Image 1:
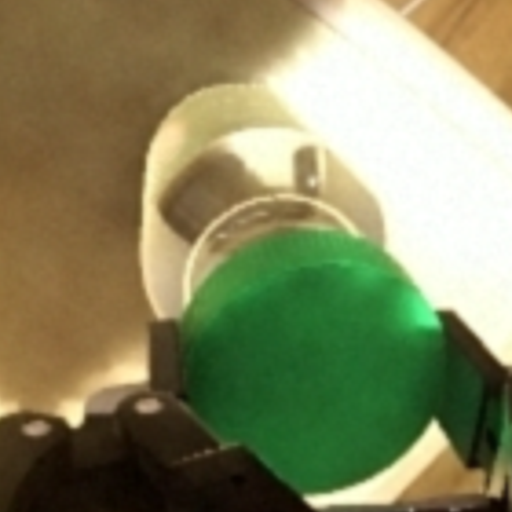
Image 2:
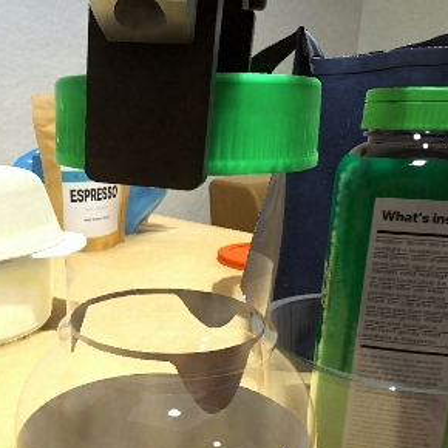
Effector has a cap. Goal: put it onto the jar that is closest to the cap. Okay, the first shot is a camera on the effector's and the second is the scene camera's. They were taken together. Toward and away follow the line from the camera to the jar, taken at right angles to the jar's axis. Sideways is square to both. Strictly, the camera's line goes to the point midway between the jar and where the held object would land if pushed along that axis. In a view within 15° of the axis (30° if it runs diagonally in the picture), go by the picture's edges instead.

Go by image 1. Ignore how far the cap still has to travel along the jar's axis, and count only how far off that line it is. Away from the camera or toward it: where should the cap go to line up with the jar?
Away from it
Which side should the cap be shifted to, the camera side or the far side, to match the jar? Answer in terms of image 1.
The far side, 3.3 mm.
